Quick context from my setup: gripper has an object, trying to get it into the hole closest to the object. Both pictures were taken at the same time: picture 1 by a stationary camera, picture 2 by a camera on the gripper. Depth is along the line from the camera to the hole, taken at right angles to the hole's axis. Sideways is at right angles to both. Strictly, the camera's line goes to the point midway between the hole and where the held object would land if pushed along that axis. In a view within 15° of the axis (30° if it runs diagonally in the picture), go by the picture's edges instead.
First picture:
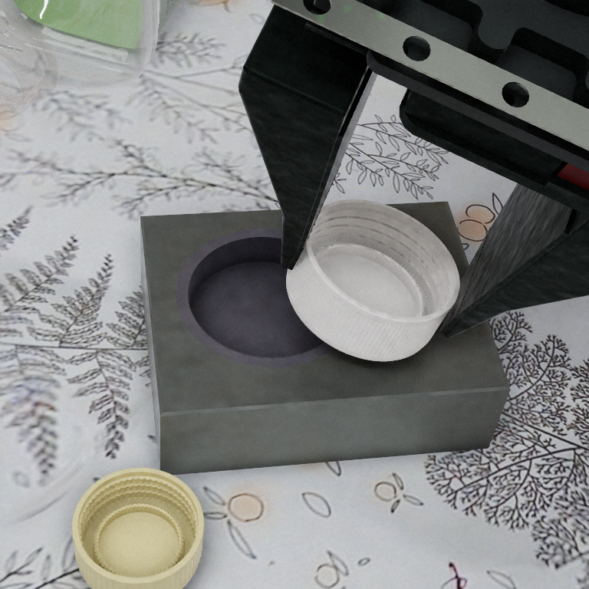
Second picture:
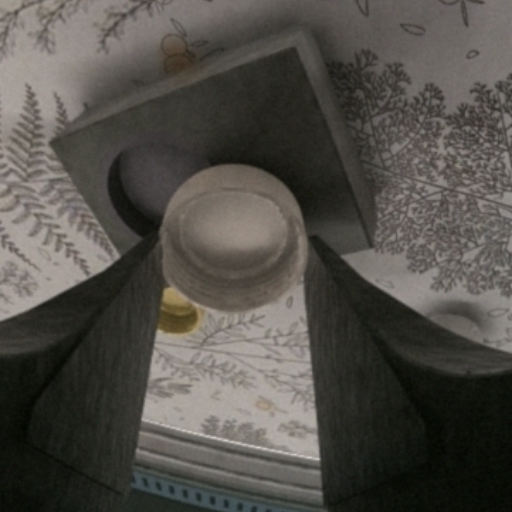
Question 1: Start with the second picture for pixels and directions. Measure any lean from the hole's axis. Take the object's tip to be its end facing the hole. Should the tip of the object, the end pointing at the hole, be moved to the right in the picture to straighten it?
Yes

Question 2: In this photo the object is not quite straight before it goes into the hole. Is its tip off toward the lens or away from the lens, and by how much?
Away from the lens, 12°

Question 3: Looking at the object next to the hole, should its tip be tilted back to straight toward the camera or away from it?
Its tip should be tilted back toward the camera.
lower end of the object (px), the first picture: (358, 302)
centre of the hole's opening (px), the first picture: (267, 294)
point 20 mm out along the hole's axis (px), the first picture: (273, 241)
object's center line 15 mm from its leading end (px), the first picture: (381, 261)
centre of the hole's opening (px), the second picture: (166, 198)
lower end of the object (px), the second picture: (233, 225)
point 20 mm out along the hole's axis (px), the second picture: (142, 236)
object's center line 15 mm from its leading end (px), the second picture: (232, 252)
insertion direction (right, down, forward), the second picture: [0.26, -0.55, 0.79]
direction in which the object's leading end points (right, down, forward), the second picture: [0.04, -0.45, 0.89]
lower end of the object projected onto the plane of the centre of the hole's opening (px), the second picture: (239, 210)
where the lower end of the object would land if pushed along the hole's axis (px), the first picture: (354, 321)
